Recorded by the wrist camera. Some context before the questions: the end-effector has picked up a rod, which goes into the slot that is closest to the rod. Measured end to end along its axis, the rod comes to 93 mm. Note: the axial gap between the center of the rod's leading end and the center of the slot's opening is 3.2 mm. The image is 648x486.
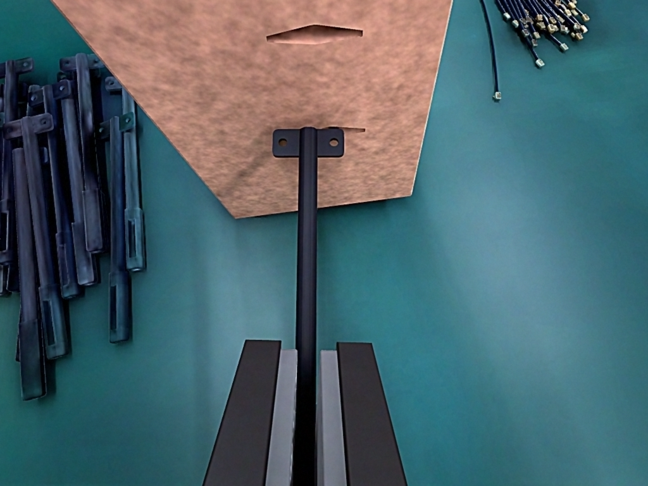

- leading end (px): x=308, y=129
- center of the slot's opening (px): x=330, y=131
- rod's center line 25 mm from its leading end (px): x=307, y=224
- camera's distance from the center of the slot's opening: 10.5 cm
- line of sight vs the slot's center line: 52 degrees
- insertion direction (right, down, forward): [-0.08, -0.93, 0.36]
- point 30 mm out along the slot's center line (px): x=341, y=232
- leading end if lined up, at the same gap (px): x=331, y=141
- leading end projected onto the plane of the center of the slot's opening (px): x=307, y=119
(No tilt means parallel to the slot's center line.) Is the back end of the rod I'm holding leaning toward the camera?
No.
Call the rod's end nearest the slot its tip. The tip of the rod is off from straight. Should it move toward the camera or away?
away
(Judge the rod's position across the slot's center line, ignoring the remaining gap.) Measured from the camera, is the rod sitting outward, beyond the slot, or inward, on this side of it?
Inward
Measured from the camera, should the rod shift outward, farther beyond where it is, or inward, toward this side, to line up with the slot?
Outward
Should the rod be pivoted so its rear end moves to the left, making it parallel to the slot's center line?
no
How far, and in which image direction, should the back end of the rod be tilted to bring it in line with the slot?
5° to the right
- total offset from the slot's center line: 8.3 mm
